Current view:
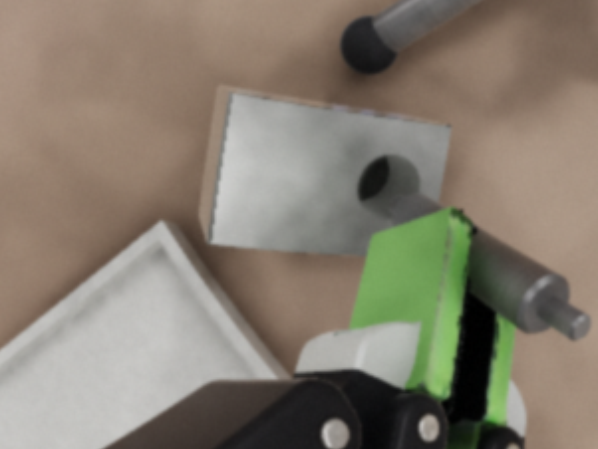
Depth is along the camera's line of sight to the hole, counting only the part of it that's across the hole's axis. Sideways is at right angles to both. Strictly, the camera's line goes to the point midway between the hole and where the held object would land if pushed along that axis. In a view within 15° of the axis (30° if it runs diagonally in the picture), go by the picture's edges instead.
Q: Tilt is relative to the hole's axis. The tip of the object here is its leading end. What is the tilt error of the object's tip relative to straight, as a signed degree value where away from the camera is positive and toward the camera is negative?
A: -4°
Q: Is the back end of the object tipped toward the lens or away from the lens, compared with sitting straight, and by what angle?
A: Away from the lens, 4°
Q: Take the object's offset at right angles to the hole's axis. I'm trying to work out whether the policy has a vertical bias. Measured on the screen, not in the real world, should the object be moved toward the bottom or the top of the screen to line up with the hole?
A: Top
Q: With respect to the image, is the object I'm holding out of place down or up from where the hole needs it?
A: down
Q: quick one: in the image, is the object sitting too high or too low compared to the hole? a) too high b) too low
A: b
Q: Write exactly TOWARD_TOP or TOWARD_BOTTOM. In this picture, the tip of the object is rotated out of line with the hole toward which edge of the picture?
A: TOWARD_TOP
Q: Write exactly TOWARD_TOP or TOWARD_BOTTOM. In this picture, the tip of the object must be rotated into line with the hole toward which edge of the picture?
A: TOWARD_BOTTOM
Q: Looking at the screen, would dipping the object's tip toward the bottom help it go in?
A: Yes
